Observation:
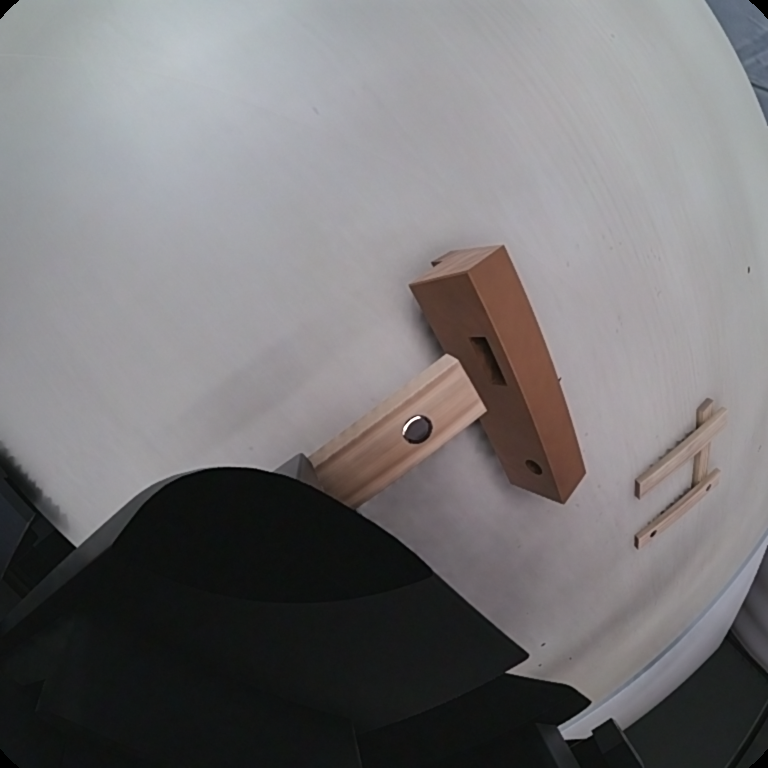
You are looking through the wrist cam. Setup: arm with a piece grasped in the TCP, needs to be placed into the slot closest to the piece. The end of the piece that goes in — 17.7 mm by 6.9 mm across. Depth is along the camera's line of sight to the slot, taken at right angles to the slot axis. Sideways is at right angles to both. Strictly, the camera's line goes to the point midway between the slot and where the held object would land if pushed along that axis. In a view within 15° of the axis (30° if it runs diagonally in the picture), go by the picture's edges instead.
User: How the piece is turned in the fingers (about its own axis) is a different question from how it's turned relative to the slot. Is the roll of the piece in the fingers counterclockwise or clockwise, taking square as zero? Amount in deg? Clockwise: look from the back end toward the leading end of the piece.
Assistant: 0 deg
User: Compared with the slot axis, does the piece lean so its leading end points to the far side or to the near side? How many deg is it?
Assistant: 16 deg to the near side
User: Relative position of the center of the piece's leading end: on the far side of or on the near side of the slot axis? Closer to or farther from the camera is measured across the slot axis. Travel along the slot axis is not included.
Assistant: Near side
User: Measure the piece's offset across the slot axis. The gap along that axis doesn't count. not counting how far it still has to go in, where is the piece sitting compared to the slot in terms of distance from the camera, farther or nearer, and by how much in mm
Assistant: nearer, 15.4 mm
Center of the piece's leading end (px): x=467, y=382
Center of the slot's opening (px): x=488, y=361
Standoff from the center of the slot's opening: 19.3 mm
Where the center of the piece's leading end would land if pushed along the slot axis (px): x=509, y=341
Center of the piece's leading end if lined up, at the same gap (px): x=449, y=399
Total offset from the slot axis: 15.4 mm
